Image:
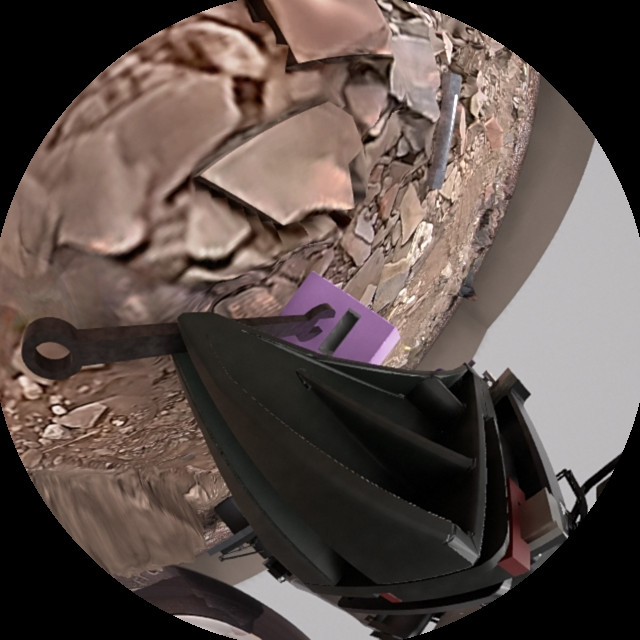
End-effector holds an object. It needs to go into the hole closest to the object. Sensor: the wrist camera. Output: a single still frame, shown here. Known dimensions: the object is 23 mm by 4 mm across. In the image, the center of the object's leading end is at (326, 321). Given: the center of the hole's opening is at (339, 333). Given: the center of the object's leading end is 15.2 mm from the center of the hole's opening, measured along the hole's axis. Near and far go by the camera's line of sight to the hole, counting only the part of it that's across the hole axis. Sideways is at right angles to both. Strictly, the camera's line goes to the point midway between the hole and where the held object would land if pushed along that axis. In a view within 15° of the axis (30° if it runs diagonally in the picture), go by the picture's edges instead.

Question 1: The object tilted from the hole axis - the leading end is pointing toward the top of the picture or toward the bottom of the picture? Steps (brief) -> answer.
Leading end at (326, 321)
50 mm back along its center line: (250, 330)
If it were straight, that would be at (270, 288)
The difference has a component of 47.4 px toward the bottom of the picture
At about 2.88 px/mm, that's 47.4 / 2.88 = 16.5 mm
Its tail end leans asin(16.5 / 50) = 19° that way, so its leading end points toward the top of the picture
=> Up

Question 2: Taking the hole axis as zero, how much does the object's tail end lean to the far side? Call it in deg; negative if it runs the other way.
1

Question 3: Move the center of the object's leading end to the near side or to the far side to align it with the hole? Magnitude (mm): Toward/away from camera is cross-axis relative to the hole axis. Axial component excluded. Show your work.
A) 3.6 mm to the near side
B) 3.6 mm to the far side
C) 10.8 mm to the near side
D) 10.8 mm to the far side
Leading end at (326, 321), hole at (339, 333)
Gap along the axis ≈ 15.2 mm
Pushed straight in, it lands at (335, 327)
Its miss has a component of 5.7 px to the far side
Scale that way ≈ 1.59 px/mm
Offset = 5.7 / 1.59 = 3.6 mm
=> A

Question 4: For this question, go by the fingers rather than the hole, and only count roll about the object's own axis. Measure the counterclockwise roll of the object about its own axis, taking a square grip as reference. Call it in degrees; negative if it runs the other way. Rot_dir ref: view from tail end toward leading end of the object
-5

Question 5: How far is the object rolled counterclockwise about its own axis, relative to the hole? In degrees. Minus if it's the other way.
-11

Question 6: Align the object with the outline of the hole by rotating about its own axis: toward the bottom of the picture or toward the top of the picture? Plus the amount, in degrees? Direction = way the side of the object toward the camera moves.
Up, 11°

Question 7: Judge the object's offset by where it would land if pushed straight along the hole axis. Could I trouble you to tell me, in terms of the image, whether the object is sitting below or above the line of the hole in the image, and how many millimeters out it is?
Above, 1.7 mm

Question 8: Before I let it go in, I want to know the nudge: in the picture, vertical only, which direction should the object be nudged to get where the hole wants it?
Down
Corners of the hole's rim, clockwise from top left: (348, 310), (359, 318), (330, 356), (319, 347)
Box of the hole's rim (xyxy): [319, 310, 359, 356]
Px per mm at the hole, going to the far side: 1.6
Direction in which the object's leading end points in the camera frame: [0.56, -0.05, 0.83]
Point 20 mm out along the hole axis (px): (326, 325)
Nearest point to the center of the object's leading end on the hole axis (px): (329, 327)
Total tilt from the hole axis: 19°
